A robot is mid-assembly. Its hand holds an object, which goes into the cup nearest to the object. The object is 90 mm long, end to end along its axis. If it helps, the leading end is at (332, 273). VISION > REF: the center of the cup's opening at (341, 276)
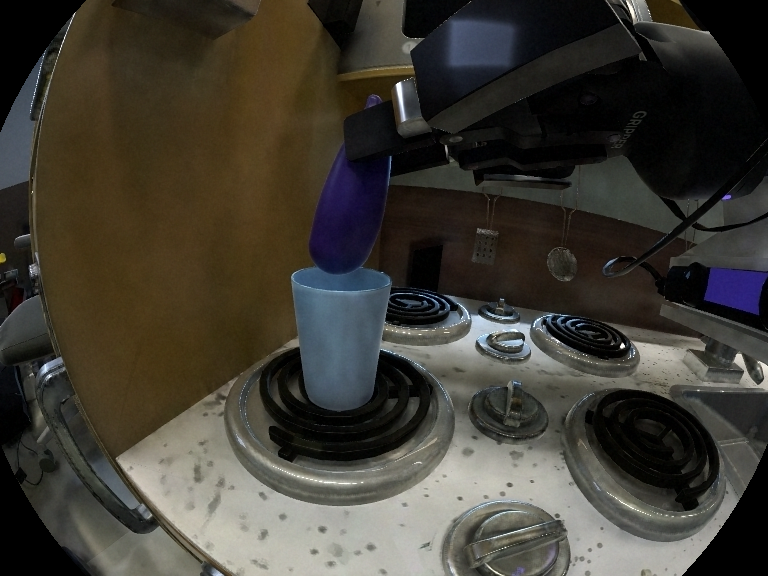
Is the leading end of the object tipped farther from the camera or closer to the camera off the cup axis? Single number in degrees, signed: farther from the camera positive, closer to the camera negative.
4

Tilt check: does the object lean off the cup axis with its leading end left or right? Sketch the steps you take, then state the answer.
Leading end at (332, 273)
50 mm back along its center line: (358, 171)
If it were straight, that would be at (337, 169)
The difference has a component of 21.2 px right
At about 2.18 px/mm, that's 21.2 / 2.18 = 9.7 mm
Its upper end leans asin(9.7 / 50) = 11° that way, so its leading end points left
Answer: Left

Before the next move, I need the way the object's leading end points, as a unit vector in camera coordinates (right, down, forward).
[-0.28, 0.91, 0.31]

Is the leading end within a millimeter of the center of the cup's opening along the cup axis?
Yes

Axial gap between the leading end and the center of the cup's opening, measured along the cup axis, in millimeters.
0.6 mm

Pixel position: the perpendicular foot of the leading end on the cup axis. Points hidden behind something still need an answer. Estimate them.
(341, 275)

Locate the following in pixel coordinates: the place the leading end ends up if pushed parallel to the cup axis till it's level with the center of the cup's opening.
(332, 274)
